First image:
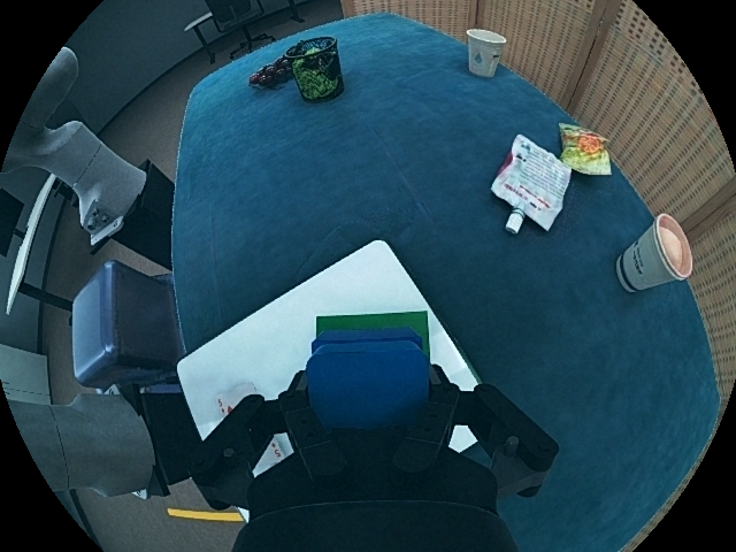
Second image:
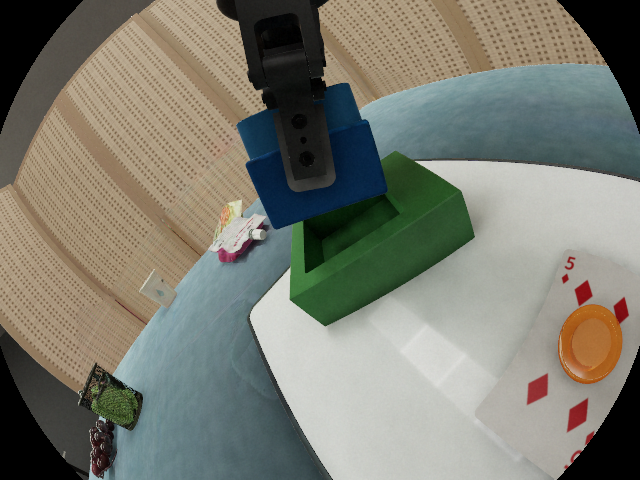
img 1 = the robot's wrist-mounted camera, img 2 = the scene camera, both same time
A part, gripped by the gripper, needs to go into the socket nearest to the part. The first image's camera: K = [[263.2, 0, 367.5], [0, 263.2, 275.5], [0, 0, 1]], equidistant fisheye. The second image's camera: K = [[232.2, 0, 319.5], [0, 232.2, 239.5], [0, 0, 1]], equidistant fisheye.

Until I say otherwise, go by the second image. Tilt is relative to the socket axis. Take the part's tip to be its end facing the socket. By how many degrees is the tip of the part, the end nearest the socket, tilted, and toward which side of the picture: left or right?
18° to the left
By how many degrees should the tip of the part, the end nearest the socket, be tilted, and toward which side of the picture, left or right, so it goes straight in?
18° to the right
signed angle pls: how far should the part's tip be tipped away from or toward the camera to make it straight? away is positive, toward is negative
+5°
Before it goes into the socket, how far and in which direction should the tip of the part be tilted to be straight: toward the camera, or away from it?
5° away from the camera
